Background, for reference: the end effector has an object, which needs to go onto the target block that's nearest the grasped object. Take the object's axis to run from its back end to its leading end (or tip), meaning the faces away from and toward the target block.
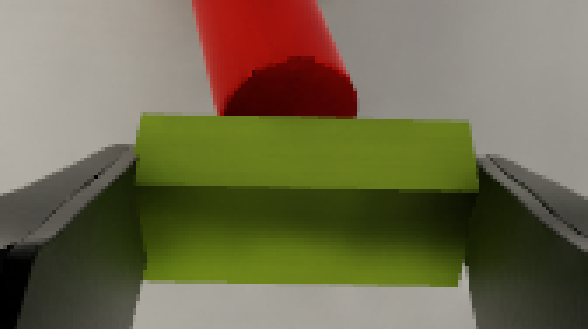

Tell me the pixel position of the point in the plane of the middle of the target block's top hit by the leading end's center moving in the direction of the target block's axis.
(288, 116)
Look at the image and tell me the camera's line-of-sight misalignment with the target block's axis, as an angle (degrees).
41
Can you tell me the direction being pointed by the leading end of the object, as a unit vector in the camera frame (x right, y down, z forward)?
[-0.01, -0.63, 0.78]
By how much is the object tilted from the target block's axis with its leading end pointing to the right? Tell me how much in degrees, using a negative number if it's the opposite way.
16
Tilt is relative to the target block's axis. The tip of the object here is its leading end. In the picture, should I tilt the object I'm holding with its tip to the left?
Yes
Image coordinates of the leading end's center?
(304, 167)
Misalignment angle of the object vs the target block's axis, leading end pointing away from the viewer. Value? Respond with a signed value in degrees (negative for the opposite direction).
-8
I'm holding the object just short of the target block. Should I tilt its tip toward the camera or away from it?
Away from the camera.
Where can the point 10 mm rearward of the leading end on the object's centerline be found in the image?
(303, 221)
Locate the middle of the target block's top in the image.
(290, 116)
